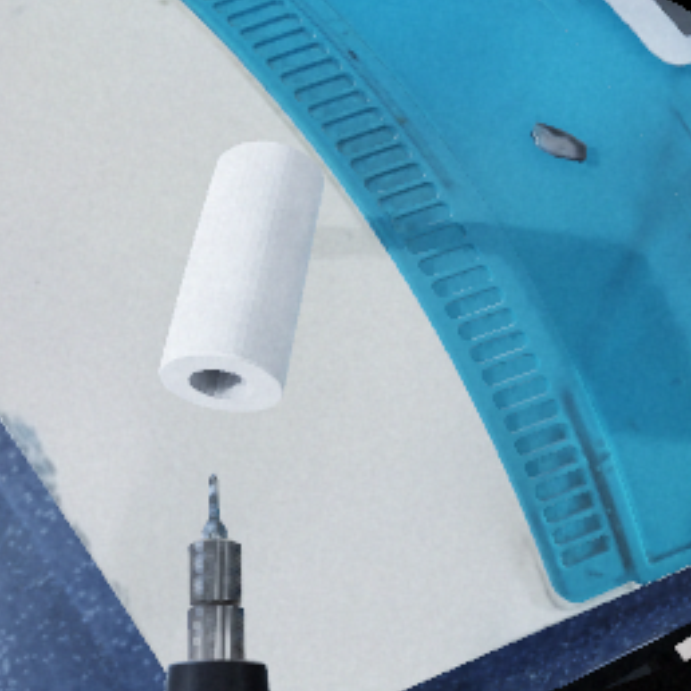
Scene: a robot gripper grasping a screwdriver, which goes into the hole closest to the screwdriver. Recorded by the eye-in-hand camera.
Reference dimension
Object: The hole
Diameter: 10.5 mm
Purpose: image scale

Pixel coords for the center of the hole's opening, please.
(220, 385)
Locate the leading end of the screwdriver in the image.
(213, 473)
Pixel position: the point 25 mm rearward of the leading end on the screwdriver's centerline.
(216, 629)
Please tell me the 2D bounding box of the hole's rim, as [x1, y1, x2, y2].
[188, 369, 253, 399]
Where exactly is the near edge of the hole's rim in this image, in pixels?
(223, 370)
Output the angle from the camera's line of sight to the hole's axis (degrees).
63 deg
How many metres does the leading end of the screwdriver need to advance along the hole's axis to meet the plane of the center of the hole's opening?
0.0158 m
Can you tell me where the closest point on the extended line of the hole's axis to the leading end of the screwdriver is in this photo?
(202, 471)
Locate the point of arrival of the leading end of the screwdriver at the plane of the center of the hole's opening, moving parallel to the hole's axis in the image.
(231, 387)
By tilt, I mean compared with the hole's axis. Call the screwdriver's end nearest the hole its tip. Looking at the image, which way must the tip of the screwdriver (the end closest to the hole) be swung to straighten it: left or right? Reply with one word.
right
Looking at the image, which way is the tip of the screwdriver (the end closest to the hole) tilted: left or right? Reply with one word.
left
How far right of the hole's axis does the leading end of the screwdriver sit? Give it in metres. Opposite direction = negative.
0.0017
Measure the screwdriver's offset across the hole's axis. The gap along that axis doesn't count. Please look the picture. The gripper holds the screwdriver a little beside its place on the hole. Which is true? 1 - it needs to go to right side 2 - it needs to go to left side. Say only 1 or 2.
2
